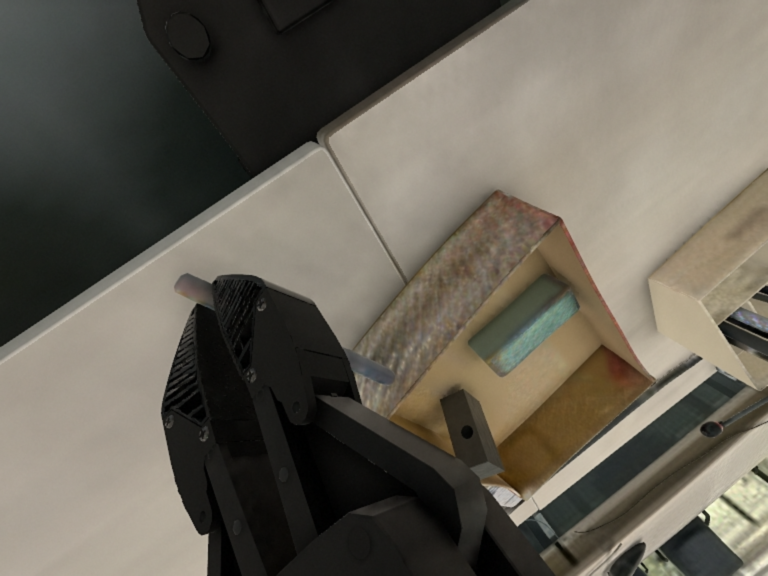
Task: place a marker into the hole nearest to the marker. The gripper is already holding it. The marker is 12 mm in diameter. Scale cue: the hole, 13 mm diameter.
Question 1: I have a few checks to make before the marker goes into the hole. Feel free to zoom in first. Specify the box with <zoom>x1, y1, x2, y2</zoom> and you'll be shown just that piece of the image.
<zoom>340, 340, 530, 530</zoom>
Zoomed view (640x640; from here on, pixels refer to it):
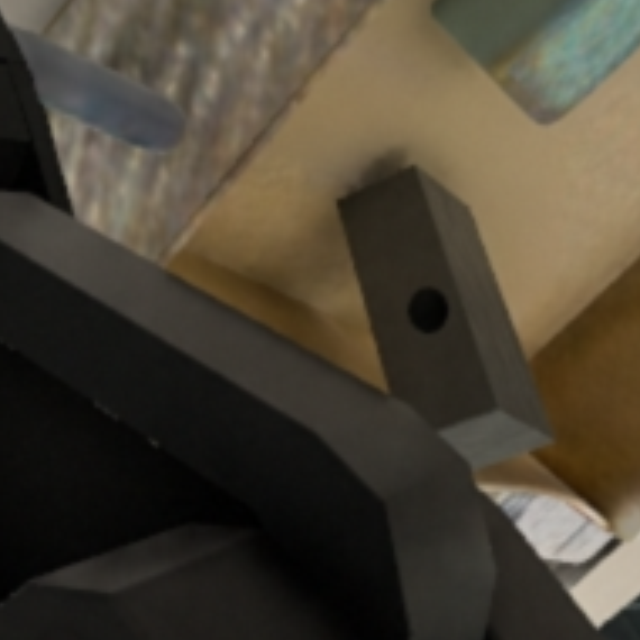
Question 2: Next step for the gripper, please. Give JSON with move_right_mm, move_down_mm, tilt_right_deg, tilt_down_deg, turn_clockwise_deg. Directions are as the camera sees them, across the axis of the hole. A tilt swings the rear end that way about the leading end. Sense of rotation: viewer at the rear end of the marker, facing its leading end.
{"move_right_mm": -7.2, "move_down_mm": -1.7, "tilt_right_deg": 7, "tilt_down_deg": -2, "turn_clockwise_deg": 0}
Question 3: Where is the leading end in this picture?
(170, 130)
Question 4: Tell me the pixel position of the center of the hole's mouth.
(428, 310)
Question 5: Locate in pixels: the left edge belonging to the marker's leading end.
(151, 138)
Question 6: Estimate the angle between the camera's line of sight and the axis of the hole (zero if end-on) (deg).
27.9°
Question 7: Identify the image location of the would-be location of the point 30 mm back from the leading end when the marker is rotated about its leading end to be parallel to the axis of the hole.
(81, 73)
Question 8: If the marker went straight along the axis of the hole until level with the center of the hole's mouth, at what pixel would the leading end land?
(451, 311)
